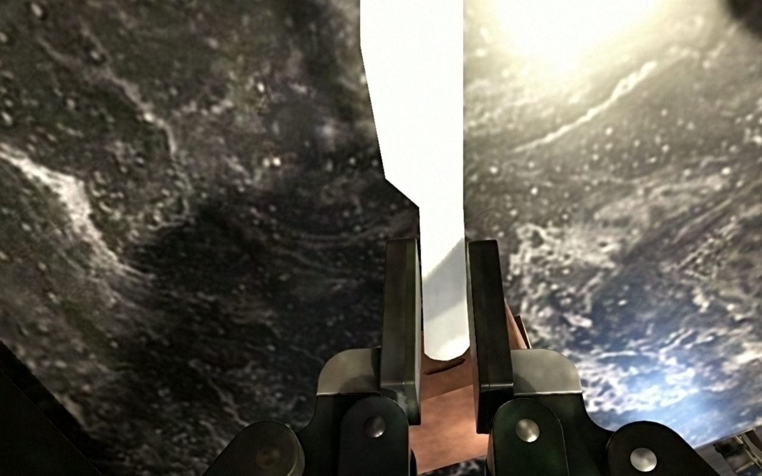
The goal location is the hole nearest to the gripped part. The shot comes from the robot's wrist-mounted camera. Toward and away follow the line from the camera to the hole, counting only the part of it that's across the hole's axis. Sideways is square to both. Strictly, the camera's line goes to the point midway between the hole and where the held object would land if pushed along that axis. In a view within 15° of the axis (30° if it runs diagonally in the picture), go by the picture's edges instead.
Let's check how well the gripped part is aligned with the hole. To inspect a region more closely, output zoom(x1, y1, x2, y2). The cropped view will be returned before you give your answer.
zoom(350, 240, 520, 410)
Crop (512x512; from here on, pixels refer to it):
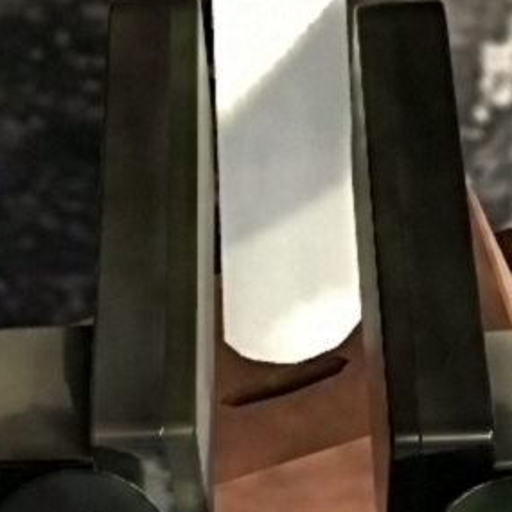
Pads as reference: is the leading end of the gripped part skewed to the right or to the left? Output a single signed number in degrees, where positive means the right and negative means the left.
2
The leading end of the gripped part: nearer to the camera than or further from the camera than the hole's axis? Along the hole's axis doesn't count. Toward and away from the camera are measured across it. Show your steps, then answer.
Leading end at (296, 355), hole at (284, 383)
Gap along the axis ≈ 7.8 mm
Pushed straight in, it lands at (321, 395)
Its miss has a component of 29.6 px nearer to the camera
Scale that way ≈ 8.37 px/mm
Offset = 29.6 / 8.37 = 3.5 mm
So: nearer
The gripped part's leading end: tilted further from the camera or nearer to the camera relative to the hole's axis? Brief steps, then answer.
Leading end at (296, 355)
50 mm back along its center line: (267, 52)
If it were straight, that would be at (94, 33)
The difference has a component of 89.7 px nearer to the camera
At about 8.99 px/mm, that's 89.7 / 8.99 = 10.0 mm
Its tail end leans asin(10.0 / 50) = 12° that way, so its leading end points further from the camera
So: further
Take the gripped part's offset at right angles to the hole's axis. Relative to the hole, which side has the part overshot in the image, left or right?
Right
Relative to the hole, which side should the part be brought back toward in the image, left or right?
Left
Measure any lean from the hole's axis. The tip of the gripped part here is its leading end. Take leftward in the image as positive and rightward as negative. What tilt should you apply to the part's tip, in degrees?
-12°
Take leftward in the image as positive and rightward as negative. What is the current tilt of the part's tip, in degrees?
12°
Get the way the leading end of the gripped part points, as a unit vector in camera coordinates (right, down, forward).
[0.13, 0.61, 0.78]
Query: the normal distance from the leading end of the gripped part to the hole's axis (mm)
4.3
